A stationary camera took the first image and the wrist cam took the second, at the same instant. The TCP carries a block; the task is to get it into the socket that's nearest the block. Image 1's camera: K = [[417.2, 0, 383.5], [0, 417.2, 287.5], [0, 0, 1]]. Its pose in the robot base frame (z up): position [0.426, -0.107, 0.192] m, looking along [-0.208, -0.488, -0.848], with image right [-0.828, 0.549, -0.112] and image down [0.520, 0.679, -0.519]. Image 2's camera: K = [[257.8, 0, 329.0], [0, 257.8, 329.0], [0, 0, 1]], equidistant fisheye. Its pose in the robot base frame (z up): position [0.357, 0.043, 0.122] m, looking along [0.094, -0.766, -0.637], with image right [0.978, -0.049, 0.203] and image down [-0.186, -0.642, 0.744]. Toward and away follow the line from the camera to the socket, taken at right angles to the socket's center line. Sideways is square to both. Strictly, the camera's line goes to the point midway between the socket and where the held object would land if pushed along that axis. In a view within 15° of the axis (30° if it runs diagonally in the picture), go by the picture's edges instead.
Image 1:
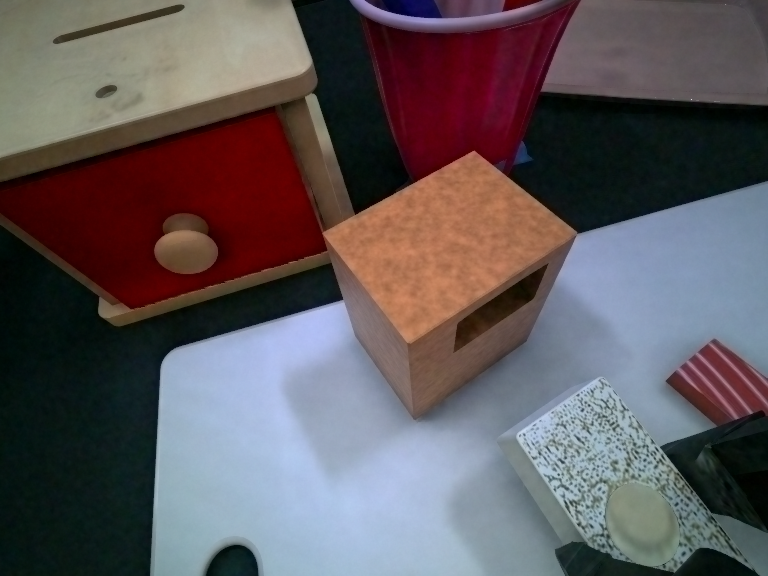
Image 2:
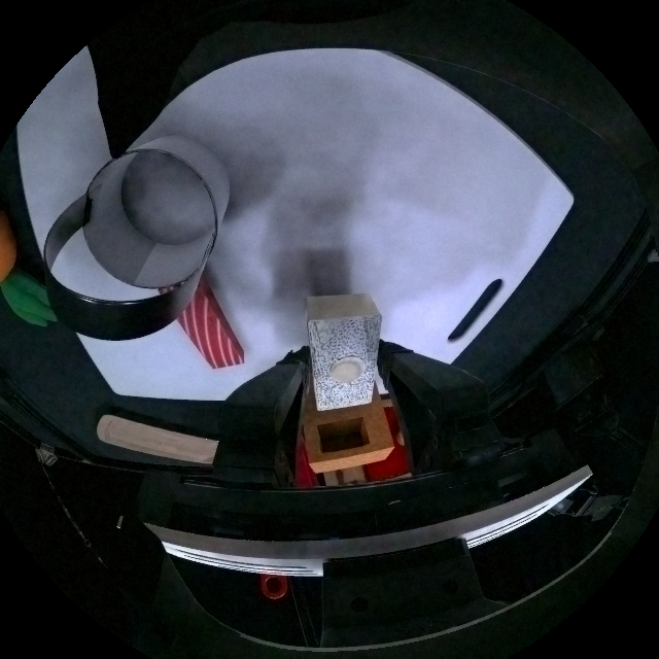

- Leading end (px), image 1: [546, 408]
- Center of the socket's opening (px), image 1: [499, 309]
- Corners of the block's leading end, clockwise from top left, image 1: [494, 439], [572, 385], [603, 373], [514, 435]
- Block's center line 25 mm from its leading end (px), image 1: [597, 478]
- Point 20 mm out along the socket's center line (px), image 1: [544, 355]
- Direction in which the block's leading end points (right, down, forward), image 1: [-0.51, -0.80, 0.32]
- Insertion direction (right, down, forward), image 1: [-0.55, -0.68, 0.49]
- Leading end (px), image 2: [341, 394]
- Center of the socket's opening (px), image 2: [342, 435]
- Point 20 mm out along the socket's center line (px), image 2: [342, 427]
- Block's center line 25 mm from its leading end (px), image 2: [341, 370]
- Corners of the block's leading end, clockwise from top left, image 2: [313, 386], [363, 379], [371, 403], [317, 411]
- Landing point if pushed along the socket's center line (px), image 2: [342, 411]
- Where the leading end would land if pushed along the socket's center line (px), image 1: [485, 339]
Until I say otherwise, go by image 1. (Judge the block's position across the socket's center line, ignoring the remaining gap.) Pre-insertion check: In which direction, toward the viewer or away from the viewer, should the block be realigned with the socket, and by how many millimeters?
Toward the viewer, 17 mm
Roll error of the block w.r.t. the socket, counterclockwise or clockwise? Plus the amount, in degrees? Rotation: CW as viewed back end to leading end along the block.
0.6° clockwise
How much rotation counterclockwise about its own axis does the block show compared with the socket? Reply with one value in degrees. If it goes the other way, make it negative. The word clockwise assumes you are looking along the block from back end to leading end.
-0.6
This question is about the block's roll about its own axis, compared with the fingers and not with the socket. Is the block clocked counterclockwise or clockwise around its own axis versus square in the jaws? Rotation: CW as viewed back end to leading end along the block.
Counterclockwise
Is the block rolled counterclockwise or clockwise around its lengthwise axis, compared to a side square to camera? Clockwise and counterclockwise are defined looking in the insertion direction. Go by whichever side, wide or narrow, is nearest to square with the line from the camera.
Clockwise
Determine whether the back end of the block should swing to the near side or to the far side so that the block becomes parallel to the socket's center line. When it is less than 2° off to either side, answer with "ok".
Near side
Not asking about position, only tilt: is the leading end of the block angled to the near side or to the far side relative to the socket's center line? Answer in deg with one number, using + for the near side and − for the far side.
9.5
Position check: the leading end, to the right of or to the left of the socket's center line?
Left
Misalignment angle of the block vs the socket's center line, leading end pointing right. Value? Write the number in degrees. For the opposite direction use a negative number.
7.2
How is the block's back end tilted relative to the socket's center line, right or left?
Left
